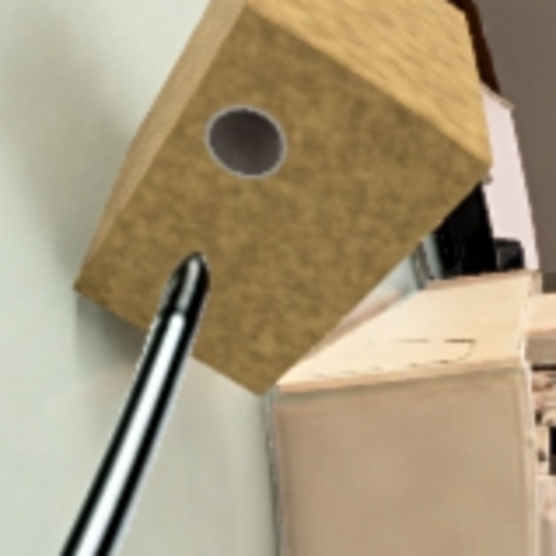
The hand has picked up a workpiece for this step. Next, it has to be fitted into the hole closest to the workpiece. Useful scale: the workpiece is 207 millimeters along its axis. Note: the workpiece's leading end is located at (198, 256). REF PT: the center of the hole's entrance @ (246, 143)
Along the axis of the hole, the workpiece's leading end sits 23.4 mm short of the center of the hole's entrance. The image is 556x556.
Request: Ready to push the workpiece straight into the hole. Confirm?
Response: No. Swing the workpiece's rear end 5.9° further from the camera, pivoting on its leading end. Move the workpiece 3 mm to the right and 2 mm nearer to the camera. Then push it straight in.
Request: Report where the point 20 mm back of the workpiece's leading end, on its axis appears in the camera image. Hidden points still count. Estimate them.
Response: (160, 363)
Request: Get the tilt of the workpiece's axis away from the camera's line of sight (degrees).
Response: 36.3°
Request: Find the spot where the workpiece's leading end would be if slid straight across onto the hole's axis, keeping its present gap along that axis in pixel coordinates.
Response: (221, 251)
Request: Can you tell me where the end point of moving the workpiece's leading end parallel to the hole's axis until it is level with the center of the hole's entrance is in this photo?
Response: (225, 148)
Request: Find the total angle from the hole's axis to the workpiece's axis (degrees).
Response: 6.1°
